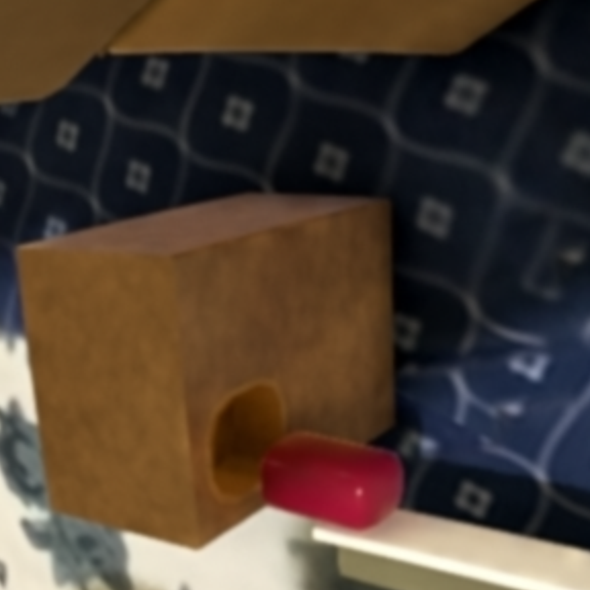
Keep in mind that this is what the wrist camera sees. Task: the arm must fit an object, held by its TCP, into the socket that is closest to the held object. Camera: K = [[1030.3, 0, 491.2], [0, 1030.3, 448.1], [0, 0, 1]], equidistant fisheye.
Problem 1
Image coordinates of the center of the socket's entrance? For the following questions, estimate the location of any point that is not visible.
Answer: (248, 440)
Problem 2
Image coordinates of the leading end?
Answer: (279, 466)
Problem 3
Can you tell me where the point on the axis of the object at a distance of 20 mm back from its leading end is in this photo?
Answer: (385, 494)
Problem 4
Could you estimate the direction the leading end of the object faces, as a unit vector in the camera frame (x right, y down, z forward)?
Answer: [-0.91, -0.21, 0.36]
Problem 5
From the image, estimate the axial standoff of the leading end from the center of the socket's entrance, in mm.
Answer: 4.1
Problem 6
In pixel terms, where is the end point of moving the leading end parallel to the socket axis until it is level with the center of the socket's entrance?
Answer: (259, 462)
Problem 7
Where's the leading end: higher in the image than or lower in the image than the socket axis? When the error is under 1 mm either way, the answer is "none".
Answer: lower
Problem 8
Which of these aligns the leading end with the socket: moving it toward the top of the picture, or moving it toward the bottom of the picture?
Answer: up
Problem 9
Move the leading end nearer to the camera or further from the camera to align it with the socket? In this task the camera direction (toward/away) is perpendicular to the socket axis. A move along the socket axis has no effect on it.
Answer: nearer
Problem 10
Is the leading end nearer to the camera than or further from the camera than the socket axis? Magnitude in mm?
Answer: 4.3 mm further
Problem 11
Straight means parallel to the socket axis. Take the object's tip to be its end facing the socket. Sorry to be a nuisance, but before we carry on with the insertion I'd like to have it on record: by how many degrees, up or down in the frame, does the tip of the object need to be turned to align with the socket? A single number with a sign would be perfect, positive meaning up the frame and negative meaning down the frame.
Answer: -3°
